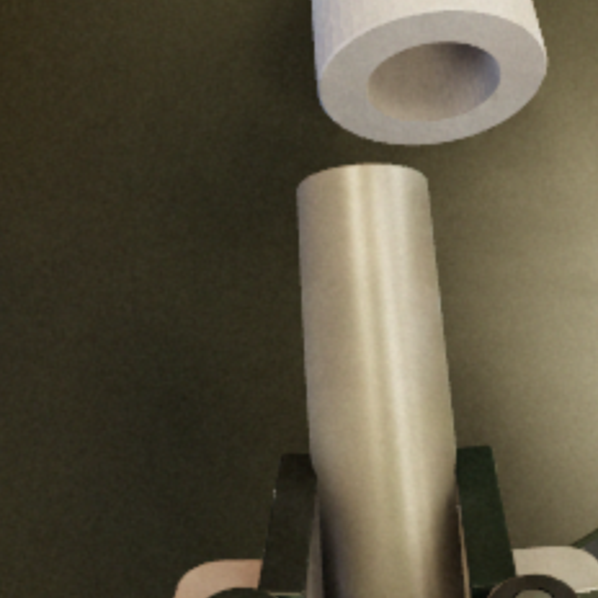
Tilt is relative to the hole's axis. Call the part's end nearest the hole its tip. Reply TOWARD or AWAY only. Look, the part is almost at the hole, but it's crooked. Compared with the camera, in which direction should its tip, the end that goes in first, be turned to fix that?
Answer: AWAY

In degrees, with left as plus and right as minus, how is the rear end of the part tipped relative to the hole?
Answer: +2°

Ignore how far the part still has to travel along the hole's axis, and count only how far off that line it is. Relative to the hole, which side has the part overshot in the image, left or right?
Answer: Left

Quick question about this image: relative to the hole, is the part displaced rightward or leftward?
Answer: It's displaced leftward.
